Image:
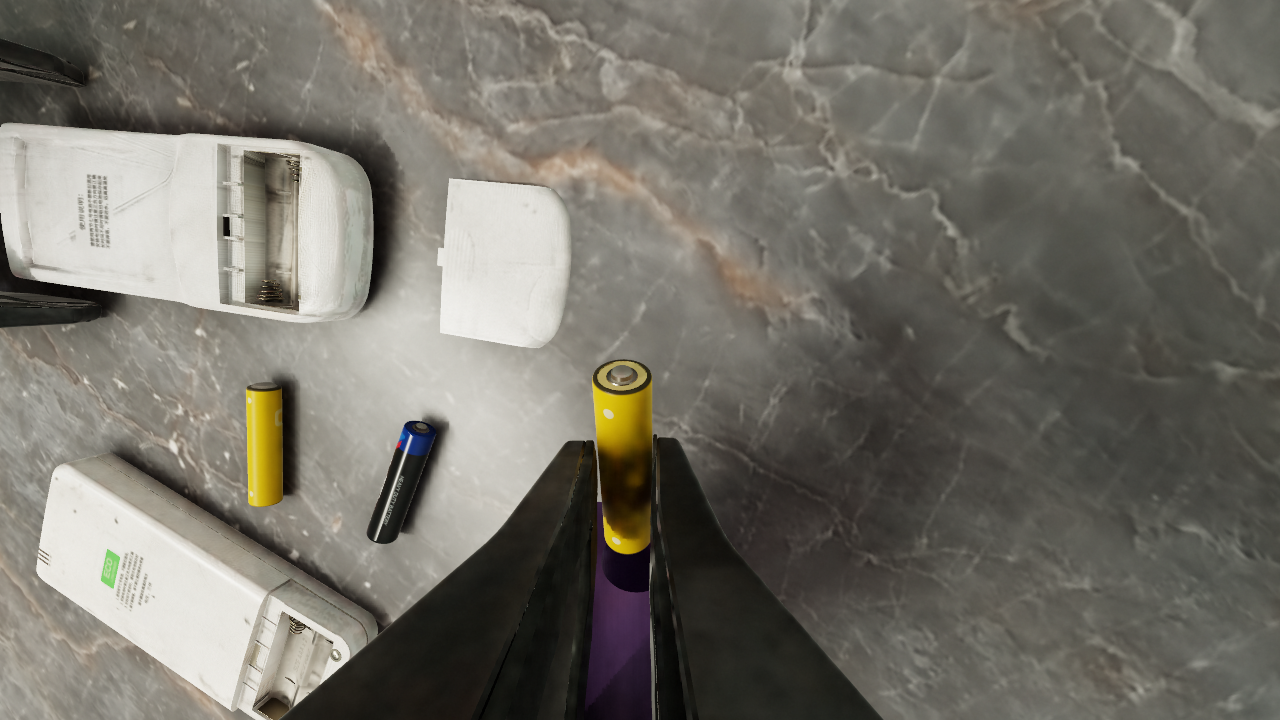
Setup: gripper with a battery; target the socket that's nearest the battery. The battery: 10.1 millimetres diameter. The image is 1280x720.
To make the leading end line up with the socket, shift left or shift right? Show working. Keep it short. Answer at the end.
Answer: Leading end at (628, 537), socket at (637, 558)
Gap along the axis ≈ 2.4 mm
Pushed straight in, it lands at (628, 544)
Its miss has a component of 7.7 px left
Scale that way ≈ 4.72 px/mm
Offset = 7.7 / 4.72 = 1.6 mm
=> Right

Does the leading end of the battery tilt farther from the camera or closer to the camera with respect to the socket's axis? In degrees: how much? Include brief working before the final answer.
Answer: If it were straight, the battery would be seen about 36° from end-on
It's seen about 37° from end-on
Its back end leans 37 - 36 = 1° farther from the camera, so its leading end points closer to the camera
=> 1 degree closer

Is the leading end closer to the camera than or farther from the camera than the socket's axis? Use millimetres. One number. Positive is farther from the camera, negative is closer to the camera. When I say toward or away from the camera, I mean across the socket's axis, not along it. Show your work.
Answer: Leading end at (628, 537), socket at (637, 558)
Gap along the axis ≈ 2.4 mm
Pushed straight in, it lands at (628, 544)
Its miss has a component of 15.0 px farther from the camera
Scale that way ≈ 4.14 px/mm
Offset = 15.0 / 4.14 = 3.6 mm
=> 3.6

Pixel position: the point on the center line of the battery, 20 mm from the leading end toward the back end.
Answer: (625, 470)

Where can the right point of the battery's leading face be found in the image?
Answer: (652, 536)

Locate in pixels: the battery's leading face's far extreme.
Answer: (628, 518)

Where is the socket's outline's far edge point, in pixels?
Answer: (635, 528)

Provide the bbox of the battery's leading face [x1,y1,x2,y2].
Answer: [604, 518, 652, 557]

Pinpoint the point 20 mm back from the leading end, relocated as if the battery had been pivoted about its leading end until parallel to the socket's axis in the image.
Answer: (626, 472)
